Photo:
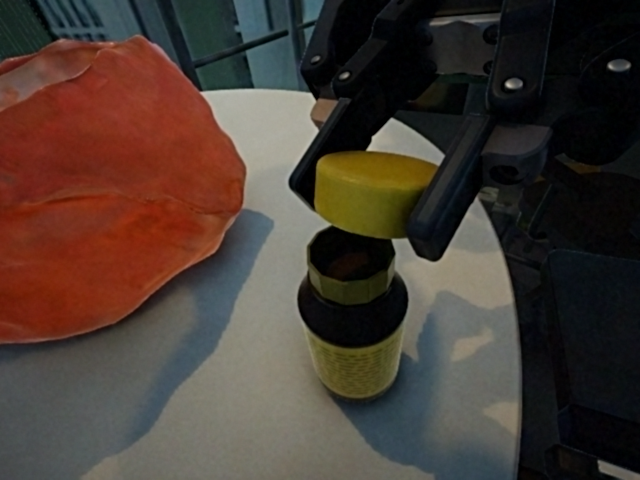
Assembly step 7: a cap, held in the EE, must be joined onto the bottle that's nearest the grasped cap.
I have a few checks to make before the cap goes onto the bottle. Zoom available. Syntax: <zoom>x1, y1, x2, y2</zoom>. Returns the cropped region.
<zoom>280, 120, 530, 370</zoom>
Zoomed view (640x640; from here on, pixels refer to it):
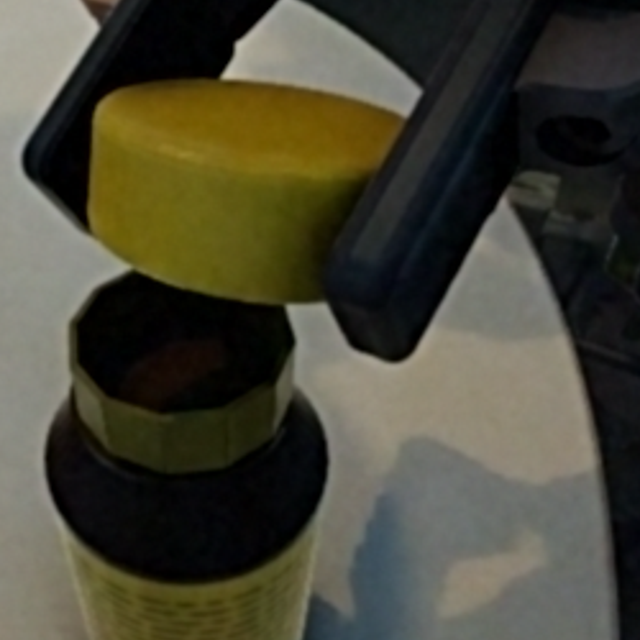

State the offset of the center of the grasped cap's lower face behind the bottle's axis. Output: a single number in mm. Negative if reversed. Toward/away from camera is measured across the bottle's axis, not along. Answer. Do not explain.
-4

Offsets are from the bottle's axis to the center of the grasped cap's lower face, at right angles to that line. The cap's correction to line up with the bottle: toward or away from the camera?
Away

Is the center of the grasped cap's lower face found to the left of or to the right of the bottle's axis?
right

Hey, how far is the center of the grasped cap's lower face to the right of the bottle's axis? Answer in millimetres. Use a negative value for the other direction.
10

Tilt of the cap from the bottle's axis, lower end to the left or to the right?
left

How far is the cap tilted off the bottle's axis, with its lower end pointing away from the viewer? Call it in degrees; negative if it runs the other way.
-15.7

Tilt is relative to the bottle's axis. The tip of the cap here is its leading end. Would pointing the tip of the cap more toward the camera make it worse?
Yes

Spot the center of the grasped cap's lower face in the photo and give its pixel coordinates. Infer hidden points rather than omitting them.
[243, 235]

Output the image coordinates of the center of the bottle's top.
[177, 331]

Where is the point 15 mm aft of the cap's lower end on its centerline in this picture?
[261, 124]

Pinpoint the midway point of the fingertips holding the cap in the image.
[189, 272]

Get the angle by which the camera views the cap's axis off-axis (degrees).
67.9 deg

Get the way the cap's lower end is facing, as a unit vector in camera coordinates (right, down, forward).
[-0.06, 0.88, 0.48]

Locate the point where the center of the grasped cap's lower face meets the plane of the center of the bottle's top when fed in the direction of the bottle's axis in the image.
[241, 346]
